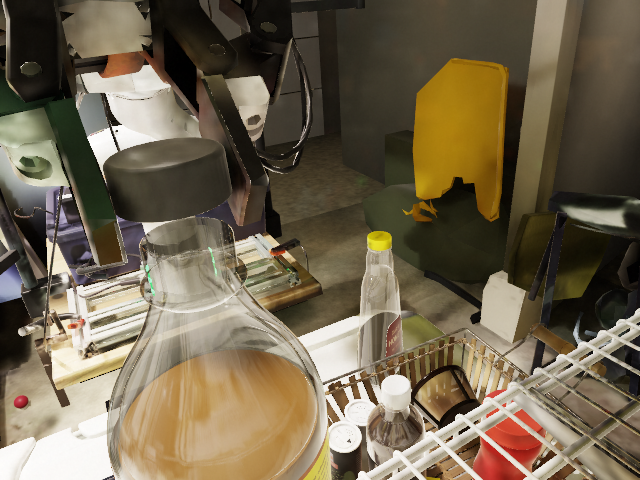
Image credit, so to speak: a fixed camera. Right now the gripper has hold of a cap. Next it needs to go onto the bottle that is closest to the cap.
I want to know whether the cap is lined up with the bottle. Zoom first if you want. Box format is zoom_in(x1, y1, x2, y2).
zoom_in(70, 90, 270, 290)
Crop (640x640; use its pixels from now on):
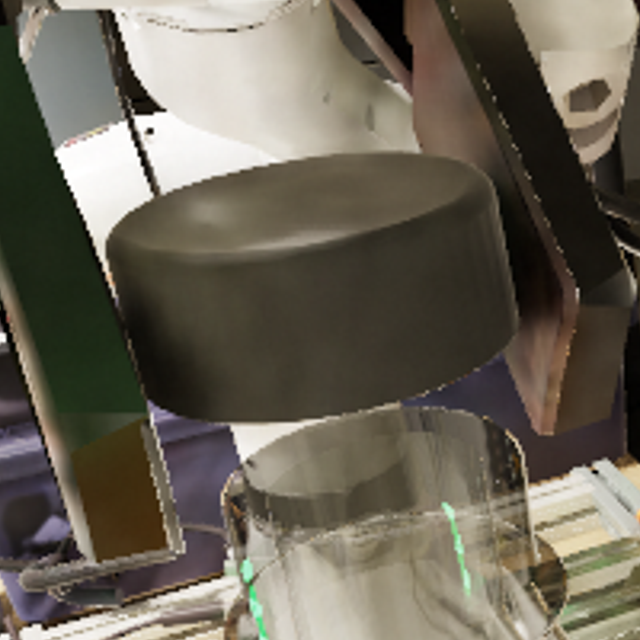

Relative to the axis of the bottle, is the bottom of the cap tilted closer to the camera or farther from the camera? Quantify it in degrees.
0°

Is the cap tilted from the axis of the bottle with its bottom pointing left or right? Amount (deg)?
right, 1°

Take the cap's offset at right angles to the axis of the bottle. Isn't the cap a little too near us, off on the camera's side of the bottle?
No

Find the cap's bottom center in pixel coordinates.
[335, 349]

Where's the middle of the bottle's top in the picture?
[370, 462]

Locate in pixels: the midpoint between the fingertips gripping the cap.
[375, 436]

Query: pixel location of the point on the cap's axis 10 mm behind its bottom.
[308, 231]

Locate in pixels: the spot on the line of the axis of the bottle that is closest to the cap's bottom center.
[348, 360]

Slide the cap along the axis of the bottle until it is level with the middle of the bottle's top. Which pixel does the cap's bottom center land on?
[357, 449]

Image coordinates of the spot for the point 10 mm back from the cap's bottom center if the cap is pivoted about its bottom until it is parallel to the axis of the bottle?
[310, 231]

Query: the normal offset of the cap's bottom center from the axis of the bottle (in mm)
3.1 mm
